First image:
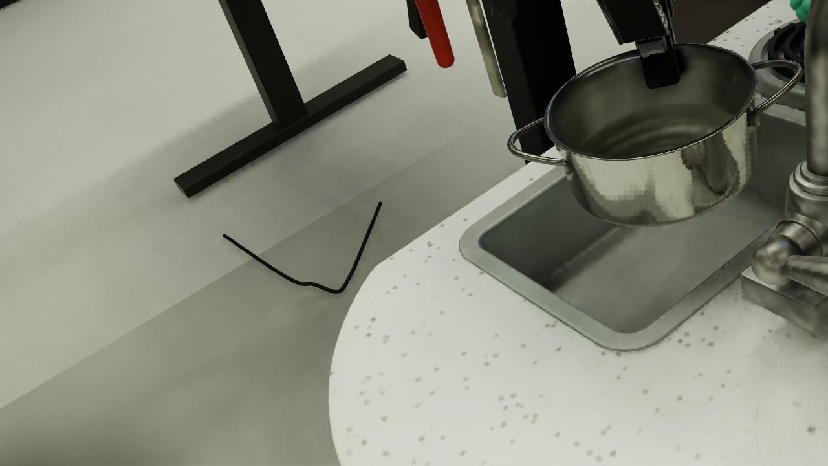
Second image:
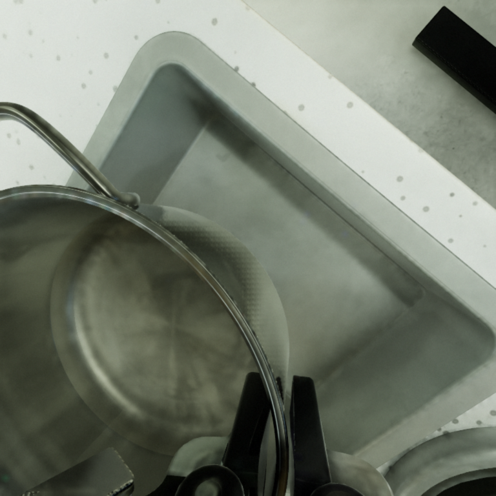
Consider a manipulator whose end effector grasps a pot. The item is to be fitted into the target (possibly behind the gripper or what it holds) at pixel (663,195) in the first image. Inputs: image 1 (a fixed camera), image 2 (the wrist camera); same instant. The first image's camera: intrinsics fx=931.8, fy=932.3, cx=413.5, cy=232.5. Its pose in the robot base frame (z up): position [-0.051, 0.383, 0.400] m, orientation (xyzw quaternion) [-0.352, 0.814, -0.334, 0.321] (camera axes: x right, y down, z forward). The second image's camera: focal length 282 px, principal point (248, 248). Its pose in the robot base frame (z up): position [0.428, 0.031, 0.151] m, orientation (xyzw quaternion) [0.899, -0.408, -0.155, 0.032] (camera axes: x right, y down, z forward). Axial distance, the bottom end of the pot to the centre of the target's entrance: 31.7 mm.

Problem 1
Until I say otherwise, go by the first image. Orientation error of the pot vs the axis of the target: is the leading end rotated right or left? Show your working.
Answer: Leading end at (663, 176)
50 mm back along its center line: (650, 112)
If it were straight, that would be at (652, 112)
The difference has a component of 2.3 px left
At about 1.67 px/mm, that's 2.3 / 1.67 = 1.4 mm
Its tail end leans asin(1.4 / 50) = 2° that way, so its leading end points right
=> Right
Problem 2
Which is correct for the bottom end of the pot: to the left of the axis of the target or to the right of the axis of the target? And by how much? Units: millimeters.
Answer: Right, 2.0 mm
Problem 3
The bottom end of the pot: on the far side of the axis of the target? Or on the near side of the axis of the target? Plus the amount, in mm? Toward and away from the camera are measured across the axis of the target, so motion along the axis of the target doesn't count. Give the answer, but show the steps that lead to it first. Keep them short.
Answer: The first image: leading end at (663, 176), target at (663, 195)
The second image: leading end at (173, 324), target at (232, 296)
Let g be the gap along the axis, d the offset away from the first image's camera, and s the offset to the right in the first image
s ≈ 2.0 mm
In the first image it looks 12.5 mm out along the axis: 0.8 g + 0.6 d = 12.5
In the second image it looks 30.0 mm out along the axis: 0.45 g - 0.66 d + 0.6 s = 30.0
Solving: g = 32.0 mm, d = -21.8 mm
=> Near side, 21.8 mm
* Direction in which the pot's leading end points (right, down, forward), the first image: [0.31, 0.76, 0.57]
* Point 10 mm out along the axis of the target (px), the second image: (227, 302)
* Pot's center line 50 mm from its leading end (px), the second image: (95, 387)
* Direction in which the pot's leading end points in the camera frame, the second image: [0.26, -0.16, 0.95]
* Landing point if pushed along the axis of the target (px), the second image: (199, 301)
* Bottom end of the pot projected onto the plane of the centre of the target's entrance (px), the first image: (669, 214)
